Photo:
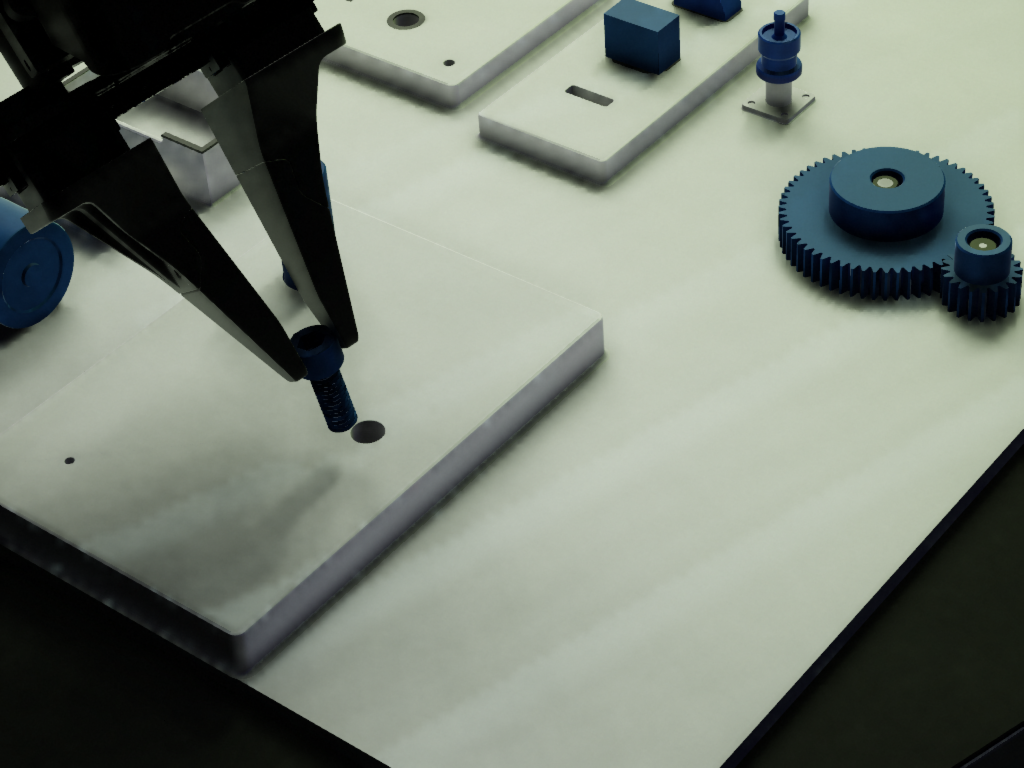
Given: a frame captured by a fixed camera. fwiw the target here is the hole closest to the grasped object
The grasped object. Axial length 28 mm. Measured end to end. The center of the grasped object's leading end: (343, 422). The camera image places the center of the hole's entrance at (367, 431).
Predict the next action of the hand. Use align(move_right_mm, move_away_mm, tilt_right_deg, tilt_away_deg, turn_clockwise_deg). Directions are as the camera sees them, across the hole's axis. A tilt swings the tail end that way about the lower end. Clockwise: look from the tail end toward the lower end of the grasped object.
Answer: align(6.0, 6.4, 10, -1, 0)
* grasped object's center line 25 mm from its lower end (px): (315, 350)
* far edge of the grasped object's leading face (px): (341, 412)
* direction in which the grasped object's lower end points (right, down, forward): [0.24, 0.74, 0.63]

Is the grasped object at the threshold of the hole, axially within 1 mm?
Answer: no
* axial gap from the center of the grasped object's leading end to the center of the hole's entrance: 9.6 mm
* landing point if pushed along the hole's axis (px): (347, 450)
